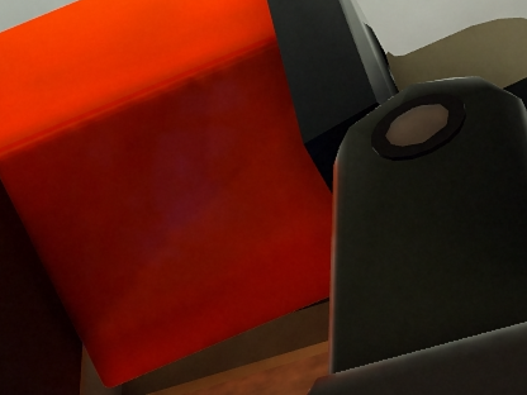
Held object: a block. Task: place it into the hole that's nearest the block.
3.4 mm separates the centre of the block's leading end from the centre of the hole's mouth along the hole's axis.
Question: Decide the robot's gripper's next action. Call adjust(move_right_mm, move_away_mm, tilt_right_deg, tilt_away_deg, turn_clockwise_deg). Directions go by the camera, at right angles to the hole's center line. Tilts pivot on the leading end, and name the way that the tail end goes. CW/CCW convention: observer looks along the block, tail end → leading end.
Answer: adjust(-3.3, 0.4, 1, 5, 9)
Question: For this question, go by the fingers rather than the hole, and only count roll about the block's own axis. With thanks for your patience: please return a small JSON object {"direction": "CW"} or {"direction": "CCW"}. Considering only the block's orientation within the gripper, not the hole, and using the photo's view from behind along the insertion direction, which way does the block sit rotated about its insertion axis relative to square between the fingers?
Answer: {"direction": "CCW"}
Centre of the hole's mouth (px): (194, 288)
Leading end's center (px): (212, 254)
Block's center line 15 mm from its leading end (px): (167, 146)
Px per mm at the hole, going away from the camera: 4.6
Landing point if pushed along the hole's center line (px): (221, 279)
